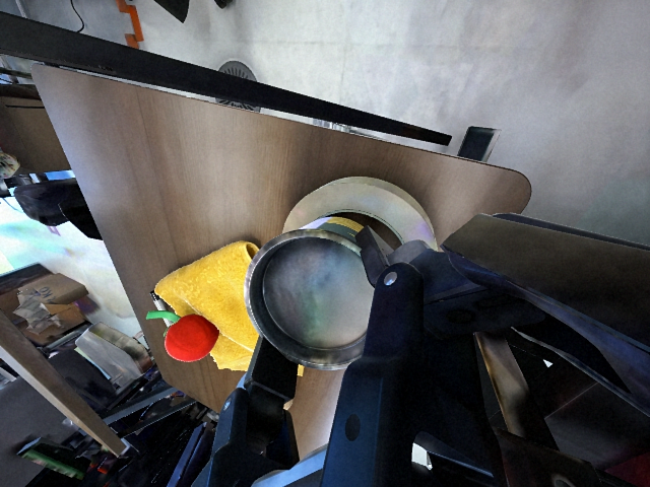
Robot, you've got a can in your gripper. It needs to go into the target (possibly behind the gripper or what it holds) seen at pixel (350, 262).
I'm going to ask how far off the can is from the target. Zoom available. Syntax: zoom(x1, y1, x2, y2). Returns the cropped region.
zoom(230, 170, 490, 430)
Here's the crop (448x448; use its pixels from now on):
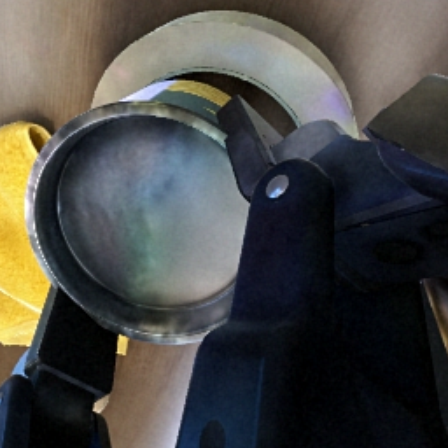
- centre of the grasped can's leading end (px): [180, 159]
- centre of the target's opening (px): [208, 158]
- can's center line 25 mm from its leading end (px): [168, 184]
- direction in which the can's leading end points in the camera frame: [0.20, -0.24, 0.95]
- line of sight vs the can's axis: 21 degrees
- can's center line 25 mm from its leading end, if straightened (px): [159, 197]
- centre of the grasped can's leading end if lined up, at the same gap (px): [202, 172]
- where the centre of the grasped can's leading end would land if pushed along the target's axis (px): [188, 146]
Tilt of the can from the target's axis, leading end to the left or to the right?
left
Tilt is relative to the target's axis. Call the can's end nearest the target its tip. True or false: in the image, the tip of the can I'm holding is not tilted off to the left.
False
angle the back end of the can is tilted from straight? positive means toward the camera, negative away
+15°
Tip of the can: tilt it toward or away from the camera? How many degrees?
Toward, 15°
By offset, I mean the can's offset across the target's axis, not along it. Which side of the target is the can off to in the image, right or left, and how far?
Left, 9.9 mm
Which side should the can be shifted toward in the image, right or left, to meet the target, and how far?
Right, 9.9 mm
